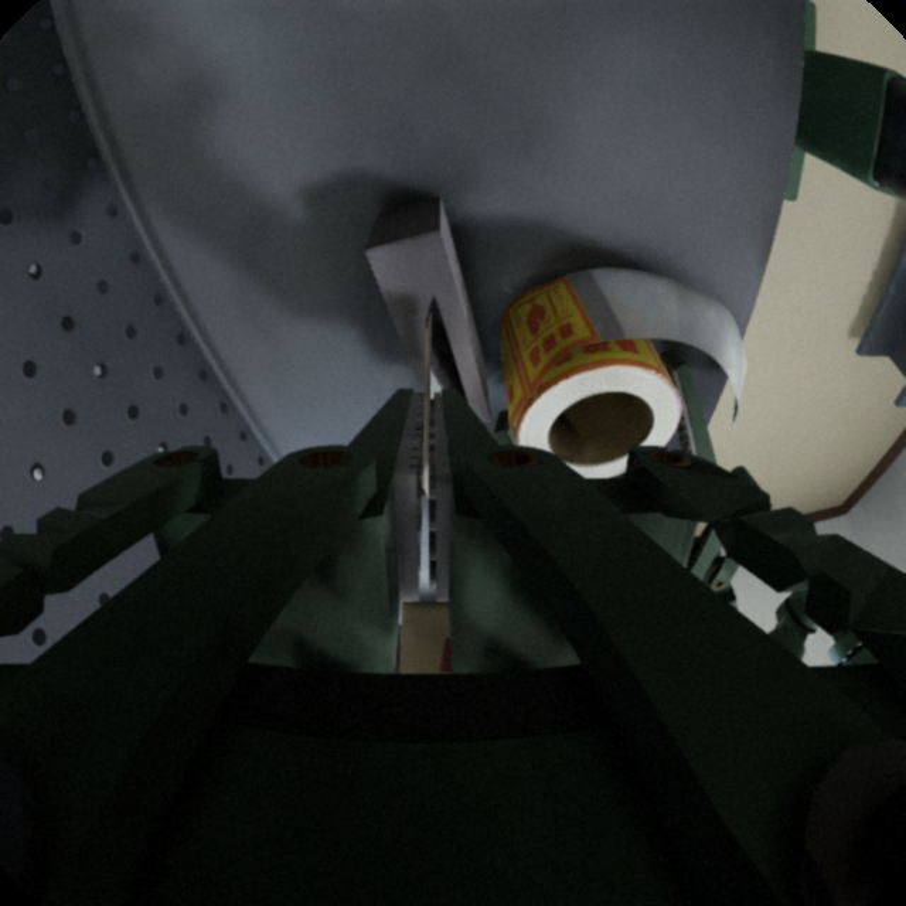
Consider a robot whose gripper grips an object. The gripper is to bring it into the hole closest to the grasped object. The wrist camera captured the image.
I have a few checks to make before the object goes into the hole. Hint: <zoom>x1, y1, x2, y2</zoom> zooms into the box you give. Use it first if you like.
<zoom>290, 220, 550, 480</zoom>
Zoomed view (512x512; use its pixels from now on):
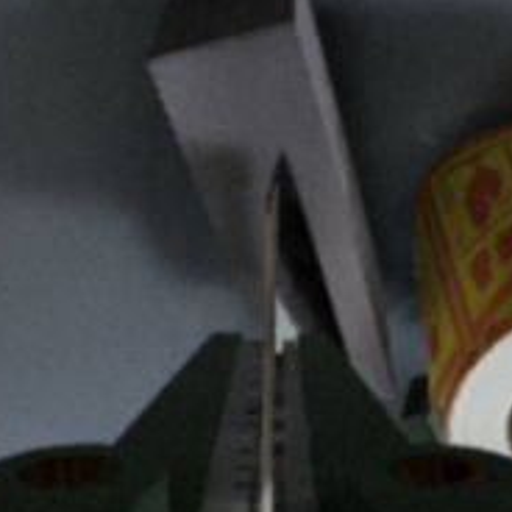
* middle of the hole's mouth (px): (297, 275)
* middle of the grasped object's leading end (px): (296, 292)
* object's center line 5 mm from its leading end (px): (296, 312)
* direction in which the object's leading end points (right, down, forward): [-0.03, -0.84, 0.54]
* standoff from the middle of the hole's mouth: 2.9 mm
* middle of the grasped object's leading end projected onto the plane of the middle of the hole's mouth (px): (296, 282)
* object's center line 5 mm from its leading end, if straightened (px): (296, 310)
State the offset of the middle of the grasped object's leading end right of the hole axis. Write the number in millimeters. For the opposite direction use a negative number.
-0.3
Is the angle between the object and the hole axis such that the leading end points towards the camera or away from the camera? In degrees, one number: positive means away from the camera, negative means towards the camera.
-6
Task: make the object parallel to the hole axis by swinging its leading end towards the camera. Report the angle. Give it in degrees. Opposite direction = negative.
-6
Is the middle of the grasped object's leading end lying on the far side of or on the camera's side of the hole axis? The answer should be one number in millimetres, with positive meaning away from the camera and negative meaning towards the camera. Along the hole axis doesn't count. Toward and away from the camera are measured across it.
1.6
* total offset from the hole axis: 1.7 mm
